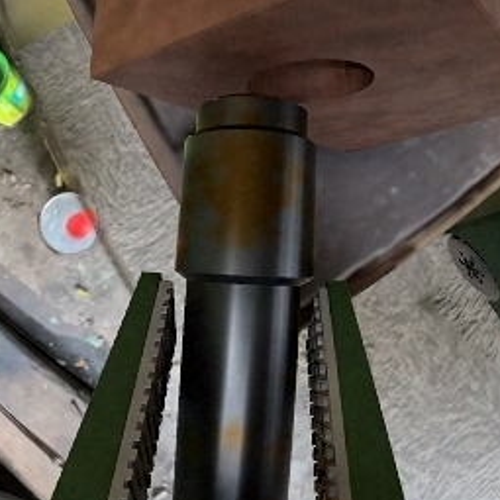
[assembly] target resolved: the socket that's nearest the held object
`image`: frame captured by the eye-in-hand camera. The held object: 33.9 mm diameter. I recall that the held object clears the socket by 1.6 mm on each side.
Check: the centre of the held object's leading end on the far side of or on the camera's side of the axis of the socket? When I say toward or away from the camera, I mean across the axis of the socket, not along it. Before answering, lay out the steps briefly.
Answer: Leading end at (252, 106), socket at (310, 83)
Gap along the axis ≈ 9.2 mm
Pushed straight in, it lands at (251, 74)
Its miss has a component of 13.3 px towards the camera
Scale that way ≈ 1.23 px/mm
Offset = 13.3 / 1.23 = 10.8 mm
So: camera's side
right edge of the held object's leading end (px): (304, 107)
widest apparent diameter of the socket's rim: 129 px
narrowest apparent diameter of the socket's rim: 43 px
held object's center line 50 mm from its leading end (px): (243, 299)
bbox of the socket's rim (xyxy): [246, 59, 374, 103]
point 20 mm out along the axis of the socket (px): (316, 151)
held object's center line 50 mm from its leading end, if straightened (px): (259, 299)
